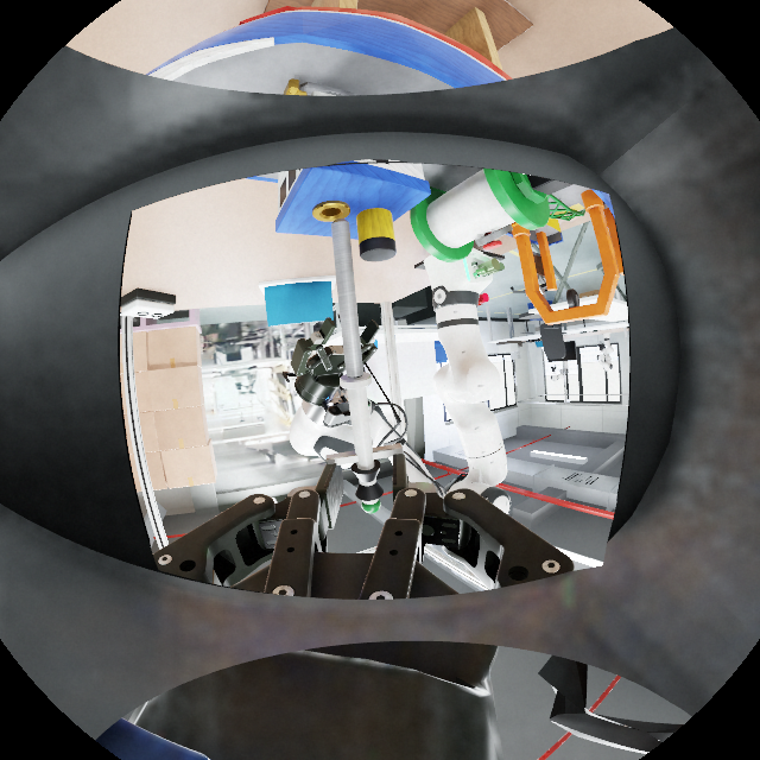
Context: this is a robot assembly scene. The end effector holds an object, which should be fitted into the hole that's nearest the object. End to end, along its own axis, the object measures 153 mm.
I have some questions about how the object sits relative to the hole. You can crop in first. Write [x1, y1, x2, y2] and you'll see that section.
[290, 160, 410, 280]
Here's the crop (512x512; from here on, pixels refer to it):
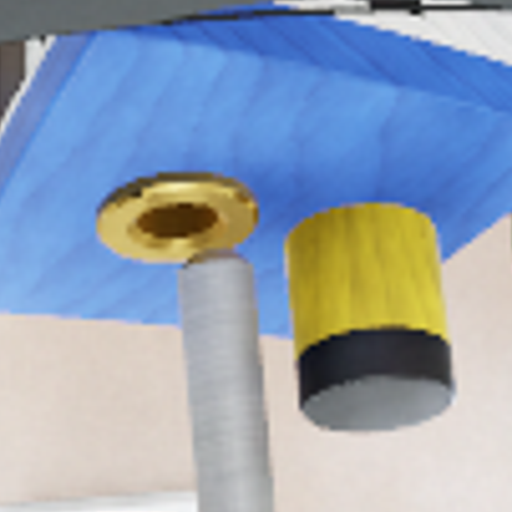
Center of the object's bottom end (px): (213, 252)
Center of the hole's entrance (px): (177, 227)
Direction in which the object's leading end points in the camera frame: [-0.08, -0.95, -0.30]
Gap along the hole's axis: 3.4 mm
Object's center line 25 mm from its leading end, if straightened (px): (231, 473)
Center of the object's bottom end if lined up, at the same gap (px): (179, 255)
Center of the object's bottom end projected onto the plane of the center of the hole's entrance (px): (211, 224)

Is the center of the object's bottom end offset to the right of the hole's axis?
Yes

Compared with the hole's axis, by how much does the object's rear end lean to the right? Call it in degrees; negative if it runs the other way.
1

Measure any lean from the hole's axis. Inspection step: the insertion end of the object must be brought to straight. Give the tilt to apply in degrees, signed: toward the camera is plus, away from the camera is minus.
-16°

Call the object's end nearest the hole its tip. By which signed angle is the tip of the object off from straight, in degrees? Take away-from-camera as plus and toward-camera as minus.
-16°
